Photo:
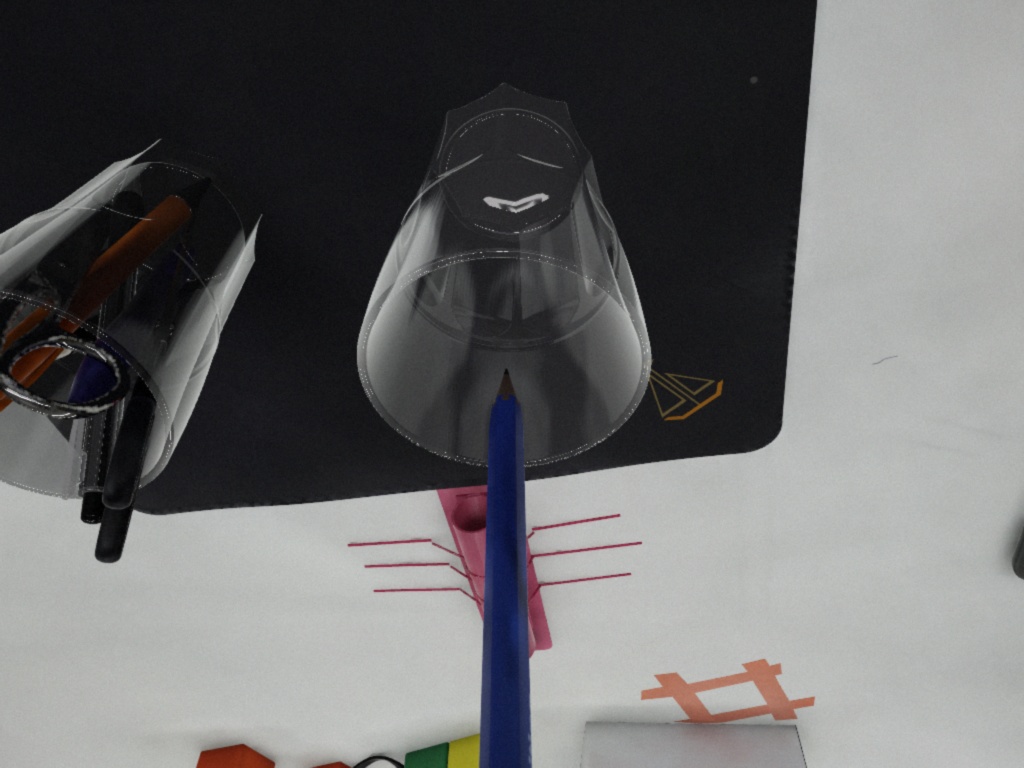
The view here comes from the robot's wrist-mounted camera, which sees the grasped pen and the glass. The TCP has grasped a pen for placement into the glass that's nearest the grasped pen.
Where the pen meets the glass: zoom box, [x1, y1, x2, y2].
[290, 0, 790, 500]
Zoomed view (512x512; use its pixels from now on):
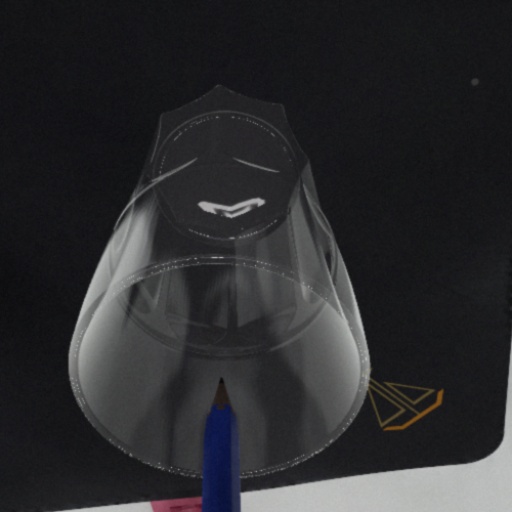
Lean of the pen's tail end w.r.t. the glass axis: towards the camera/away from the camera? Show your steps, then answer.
If it were straight, the pen would be seen about 42° from end-on
It's seen about 36° from end-on
Its tail end leans 42 - 36 = 6° towards the camera, so its leading end points away from the camera
Answer: towards
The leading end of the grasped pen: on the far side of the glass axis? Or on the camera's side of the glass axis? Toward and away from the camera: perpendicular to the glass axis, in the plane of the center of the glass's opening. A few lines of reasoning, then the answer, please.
Leading end at x=221, y=377, glass at x=218, y=383
Gap along the axis ≈ 4.2 mm
Pushed straight in, it lands at x=222, y=366
Its miss has a component of 16.4 px towards the camera
Scale that way ≈ 2.88 px/mm
Offset = 16.4 / 2.88 = 5.7 mm
Answer: camera's side
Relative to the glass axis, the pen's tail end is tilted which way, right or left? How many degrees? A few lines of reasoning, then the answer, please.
Leading end at x=221, y=377
30 mm back along its center line: x=221, y=457
If it were straight, that would be at x=218, y=468
The difference has a component of 2.4 px right
At about 4.51 px/mm, that's 2.4 / 4.51 = 0.5 mm
Its tail end leans asin(0.5 / 30) = 1° that way, so its leading end points left
Answer: 1 degree right
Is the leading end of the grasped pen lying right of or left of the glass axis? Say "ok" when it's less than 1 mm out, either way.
ok
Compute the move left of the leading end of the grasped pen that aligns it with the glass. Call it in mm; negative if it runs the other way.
0.6
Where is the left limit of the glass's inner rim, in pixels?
x=77, y=378
